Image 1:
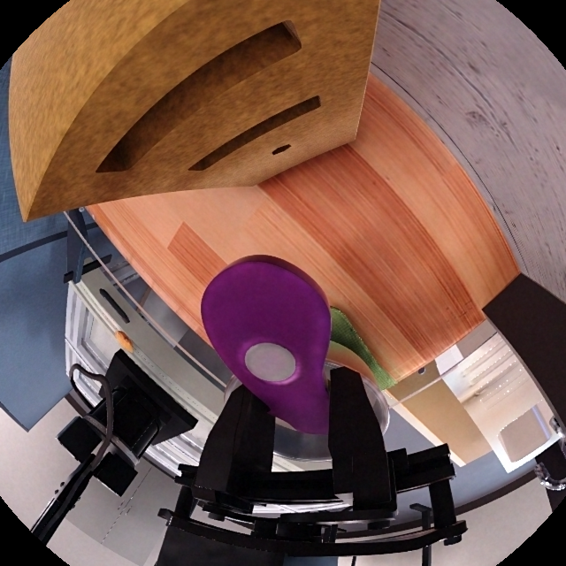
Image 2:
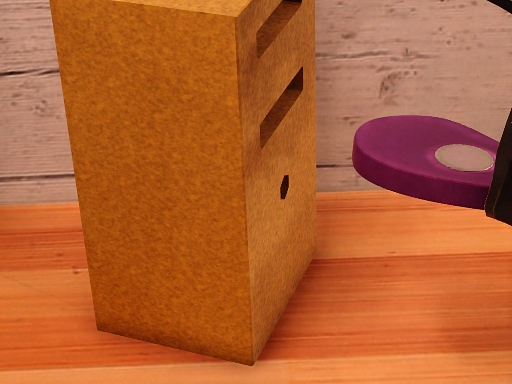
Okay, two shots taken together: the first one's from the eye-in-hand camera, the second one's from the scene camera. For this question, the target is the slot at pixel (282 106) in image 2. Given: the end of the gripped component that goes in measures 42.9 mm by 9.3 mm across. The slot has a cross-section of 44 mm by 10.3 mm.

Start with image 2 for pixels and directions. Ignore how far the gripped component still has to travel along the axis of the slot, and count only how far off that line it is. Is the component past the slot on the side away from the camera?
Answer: No
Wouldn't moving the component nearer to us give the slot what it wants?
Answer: No
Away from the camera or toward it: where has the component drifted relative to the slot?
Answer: Toward it
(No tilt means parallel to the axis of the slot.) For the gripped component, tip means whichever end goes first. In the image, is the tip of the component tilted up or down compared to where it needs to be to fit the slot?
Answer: up
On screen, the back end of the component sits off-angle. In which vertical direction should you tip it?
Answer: Up
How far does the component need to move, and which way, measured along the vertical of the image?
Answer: 7.2 mm toward the top
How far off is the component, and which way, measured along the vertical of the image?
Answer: 7.2 mm toward the bottom
